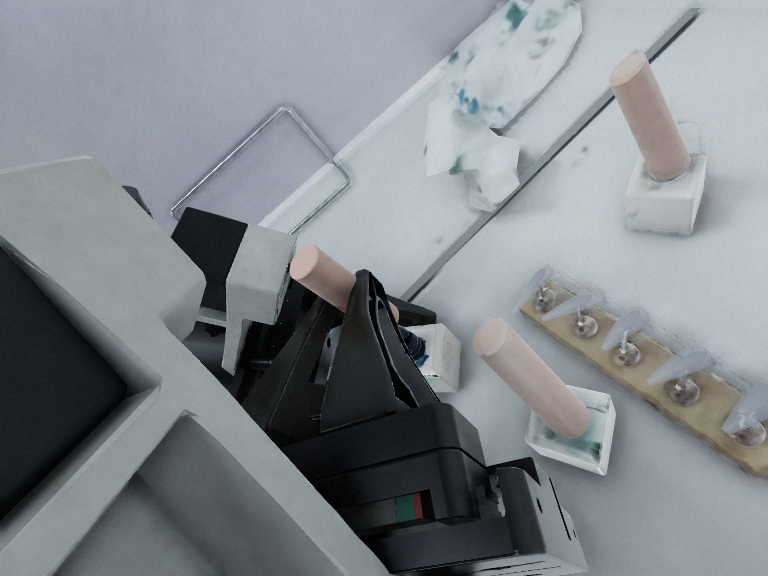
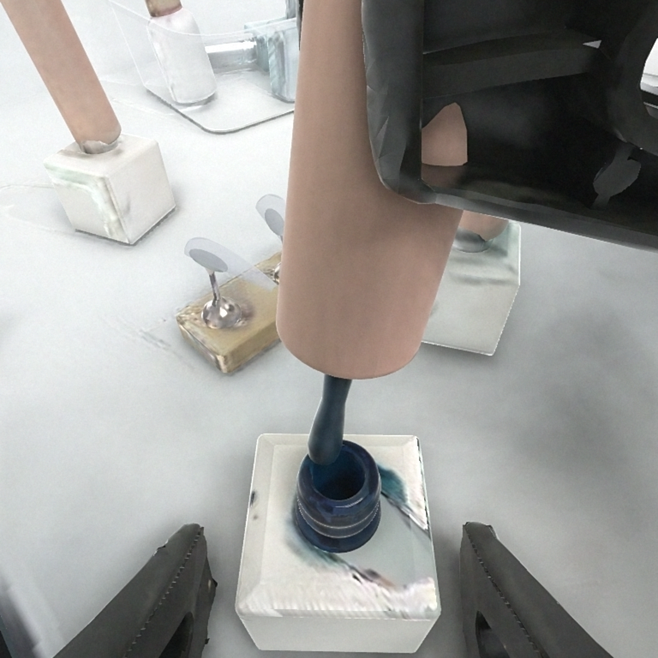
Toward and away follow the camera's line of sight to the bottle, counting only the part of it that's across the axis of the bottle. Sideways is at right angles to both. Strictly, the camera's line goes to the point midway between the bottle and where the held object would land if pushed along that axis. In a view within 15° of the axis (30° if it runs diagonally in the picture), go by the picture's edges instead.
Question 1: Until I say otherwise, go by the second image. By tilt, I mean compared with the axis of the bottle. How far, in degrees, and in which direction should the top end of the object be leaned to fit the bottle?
7° to the left

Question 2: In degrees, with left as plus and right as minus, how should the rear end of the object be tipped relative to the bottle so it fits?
+7°

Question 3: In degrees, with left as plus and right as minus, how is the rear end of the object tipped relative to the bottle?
-7°

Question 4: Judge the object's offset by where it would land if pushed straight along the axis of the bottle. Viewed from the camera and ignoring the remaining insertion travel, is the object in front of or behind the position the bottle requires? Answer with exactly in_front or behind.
behind

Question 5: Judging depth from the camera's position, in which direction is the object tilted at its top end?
Away from the camera's position

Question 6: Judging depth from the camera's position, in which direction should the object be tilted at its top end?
Toward the camera's position

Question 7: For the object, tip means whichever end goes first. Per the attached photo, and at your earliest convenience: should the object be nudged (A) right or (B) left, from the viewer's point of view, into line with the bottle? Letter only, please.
A
